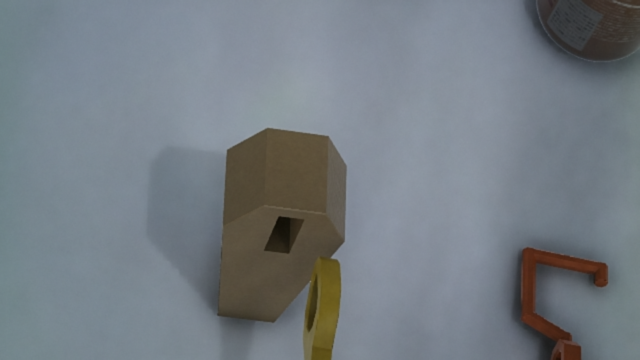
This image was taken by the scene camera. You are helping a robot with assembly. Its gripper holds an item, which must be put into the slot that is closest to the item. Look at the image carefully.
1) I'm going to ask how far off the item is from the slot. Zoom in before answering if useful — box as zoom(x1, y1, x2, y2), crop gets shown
zoom(230, 140, 450, 360)
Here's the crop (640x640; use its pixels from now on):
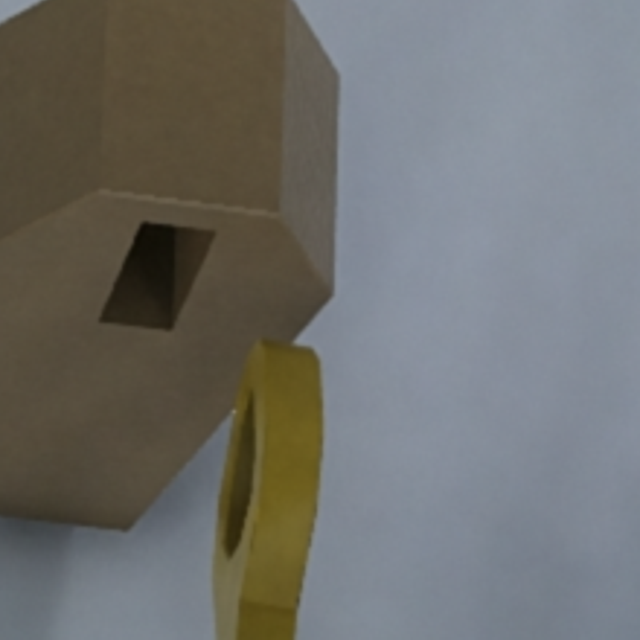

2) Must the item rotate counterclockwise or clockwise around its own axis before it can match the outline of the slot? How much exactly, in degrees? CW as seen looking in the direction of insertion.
1° counterclockwise

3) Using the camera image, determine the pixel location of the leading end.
(280, 351)

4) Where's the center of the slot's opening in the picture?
(156, 277)

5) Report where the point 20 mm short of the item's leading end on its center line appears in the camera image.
(269, 484)

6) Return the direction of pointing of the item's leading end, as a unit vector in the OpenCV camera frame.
[0.08, -0.88, 0.47]

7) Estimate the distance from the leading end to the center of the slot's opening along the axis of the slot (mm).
9.8

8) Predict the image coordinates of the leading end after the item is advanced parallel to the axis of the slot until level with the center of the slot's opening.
(282, 288)
